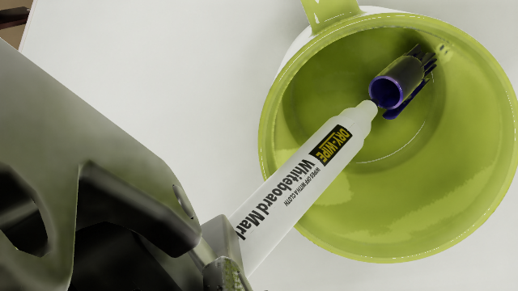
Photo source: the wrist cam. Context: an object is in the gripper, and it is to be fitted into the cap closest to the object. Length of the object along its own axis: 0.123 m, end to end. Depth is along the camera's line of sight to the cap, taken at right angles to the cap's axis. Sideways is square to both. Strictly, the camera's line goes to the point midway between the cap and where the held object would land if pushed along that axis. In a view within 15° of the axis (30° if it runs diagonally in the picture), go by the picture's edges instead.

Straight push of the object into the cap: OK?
No. Tilt the object's rear end 2° to the far side, pivoting on its leading end. Move the object 8.0 mm to the far side. Then guide it straight in.
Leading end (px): (376, 100)
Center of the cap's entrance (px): (385, 93)
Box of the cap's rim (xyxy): [370, 78, 400, 107]
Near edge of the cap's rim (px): (395, 83)
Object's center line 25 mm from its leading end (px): (348, 130)
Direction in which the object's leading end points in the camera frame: [0.55, -0.48, 0.68]
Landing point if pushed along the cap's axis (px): (396, 81)
